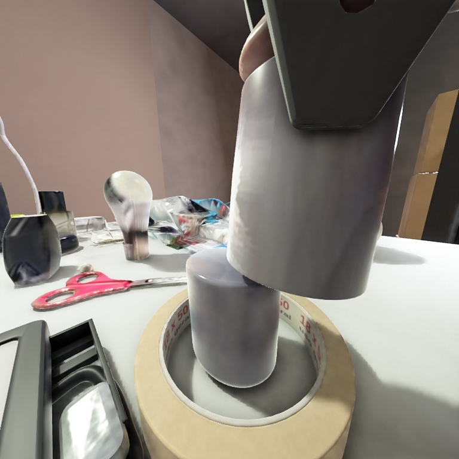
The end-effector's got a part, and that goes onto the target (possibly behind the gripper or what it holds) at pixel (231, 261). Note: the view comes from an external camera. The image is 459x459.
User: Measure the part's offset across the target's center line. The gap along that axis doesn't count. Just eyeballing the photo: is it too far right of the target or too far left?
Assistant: It's too far right.

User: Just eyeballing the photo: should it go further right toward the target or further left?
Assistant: It should go further left.

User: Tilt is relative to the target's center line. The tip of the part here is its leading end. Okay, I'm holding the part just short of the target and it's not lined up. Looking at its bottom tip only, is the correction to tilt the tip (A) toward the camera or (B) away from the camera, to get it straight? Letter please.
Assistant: A

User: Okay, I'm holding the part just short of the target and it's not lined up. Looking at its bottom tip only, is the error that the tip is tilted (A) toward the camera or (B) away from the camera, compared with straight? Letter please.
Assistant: B

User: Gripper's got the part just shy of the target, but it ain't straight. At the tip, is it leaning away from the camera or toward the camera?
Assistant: Away

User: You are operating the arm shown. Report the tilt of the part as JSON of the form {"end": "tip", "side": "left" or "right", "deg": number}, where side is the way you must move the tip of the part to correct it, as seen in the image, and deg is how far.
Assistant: {"end": "tip", "side": "right", "deg": 3}

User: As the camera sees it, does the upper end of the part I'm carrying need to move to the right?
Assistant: No

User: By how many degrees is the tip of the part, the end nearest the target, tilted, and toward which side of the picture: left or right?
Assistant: 3° to the left

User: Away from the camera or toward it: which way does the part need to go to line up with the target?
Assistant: away

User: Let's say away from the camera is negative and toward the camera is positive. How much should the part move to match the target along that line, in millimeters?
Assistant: -11 mm
